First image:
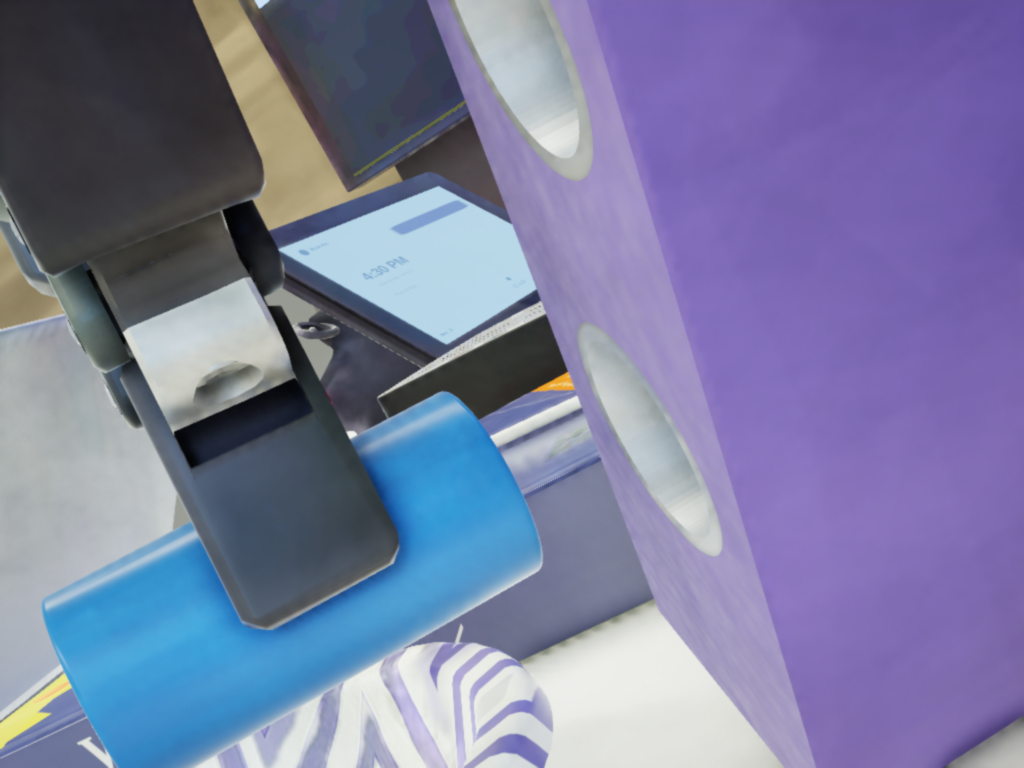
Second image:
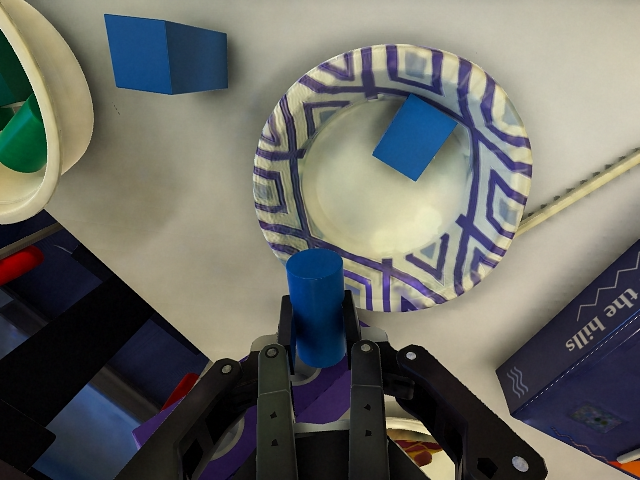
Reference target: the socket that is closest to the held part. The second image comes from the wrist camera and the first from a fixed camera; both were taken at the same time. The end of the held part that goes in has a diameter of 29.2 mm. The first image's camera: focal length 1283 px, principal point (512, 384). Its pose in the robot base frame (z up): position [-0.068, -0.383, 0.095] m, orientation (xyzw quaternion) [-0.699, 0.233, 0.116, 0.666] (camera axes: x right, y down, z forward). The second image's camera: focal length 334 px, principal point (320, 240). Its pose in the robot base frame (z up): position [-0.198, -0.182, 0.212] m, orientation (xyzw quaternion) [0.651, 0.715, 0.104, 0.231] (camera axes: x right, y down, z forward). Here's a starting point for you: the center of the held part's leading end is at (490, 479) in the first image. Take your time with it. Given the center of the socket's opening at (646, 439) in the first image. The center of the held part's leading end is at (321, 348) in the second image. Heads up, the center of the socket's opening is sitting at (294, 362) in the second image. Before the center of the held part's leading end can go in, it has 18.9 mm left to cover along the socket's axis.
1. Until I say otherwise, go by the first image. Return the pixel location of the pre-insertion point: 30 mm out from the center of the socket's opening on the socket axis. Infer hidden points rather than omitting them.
(448, 553)
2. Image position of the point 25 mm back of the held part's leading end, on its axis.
(335, 566)
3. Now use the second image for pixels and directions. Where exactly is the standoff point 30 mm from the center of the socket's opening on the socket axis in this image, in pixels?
(295, 325)
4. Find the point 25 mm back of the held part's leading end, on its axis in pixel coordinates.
(318, 315)
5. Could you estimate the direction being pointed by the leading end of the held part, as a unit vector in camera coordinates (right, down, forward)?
[0.07, 0.88, 0.47]
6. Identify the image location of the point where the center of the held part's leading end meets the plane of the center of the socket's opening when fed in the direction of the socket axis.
(320, 371)
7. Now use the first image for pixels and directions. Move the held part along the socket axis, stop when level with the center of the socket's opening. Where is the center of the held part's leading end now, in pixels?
(604, 415)
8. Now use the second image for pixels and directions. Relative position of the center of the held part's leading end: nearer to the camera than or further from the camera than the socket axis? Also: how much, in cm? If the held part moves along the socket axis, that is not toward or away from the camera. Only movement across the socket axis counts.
0.64 cm nearer
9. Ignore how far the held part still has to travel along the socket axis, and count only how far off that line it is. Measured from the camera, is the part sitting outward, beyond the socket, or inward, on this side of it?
Inward
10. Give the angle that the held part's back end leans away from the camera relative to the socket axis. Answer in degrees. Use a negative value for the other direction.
0
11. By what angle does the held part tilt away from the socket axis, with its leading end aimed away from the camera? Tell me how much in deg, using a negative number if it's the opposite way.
0
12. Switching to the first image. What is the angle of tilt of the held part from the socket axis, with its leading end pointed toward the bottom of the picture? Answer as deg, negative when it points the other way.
1
